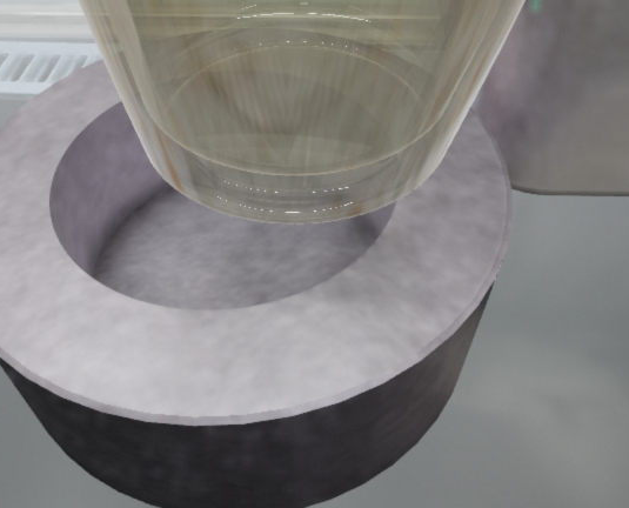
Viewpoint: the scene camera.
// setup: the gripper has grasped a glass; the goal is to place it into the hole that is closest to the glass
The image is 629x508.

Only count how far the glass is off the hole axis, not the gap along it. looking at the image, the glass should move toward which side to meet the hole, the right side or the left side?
the left side
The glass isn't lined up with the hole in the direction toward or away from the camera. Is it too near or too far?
Too near
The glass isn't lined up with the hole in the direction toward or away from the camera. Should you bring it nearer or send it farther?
Farther
